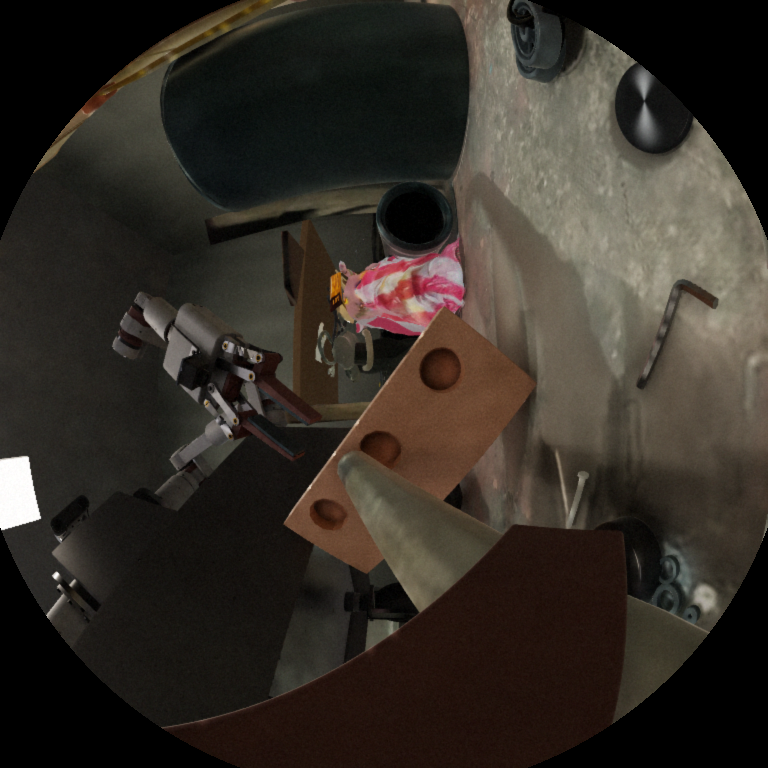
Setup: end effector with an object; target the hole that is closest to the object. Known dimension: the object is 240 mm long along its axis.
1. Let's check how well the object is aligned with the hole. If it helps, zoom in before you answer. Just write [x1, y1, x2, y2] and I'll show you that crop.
[240, 400, 440, 600]
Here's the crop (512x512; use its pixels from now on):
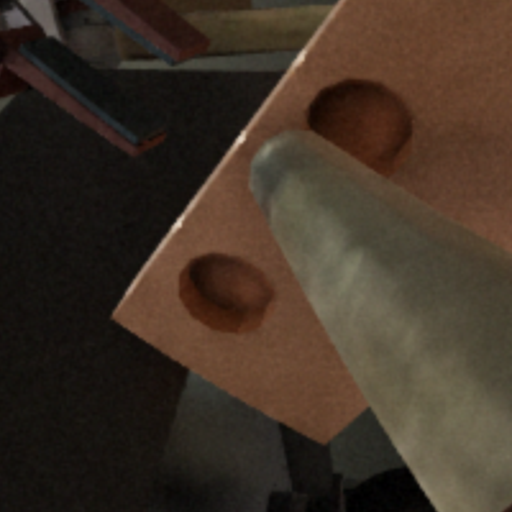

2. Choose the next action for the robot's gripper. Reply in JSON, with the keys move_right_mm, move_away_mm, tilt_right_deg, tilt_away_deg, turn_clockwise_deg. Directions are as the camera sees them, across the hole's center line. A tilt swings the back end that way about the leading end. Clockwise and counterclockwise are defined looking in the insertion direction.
{"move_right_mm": 14.4, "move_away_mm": -14.5, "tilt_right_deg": -15, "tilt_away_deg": 17, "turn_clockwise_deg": 0}
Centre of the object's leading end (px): (295, 174)
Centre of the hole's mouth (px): (358, 132)
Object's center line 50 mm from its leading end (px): (335, 223)
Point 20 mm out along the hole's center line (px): (353, 160)
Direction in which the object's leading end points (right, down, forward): [-0.27, 0.06, 0.96]
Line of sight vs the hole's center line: 22.3°
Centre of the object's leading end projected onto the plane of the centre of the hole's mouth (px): (299, 162)
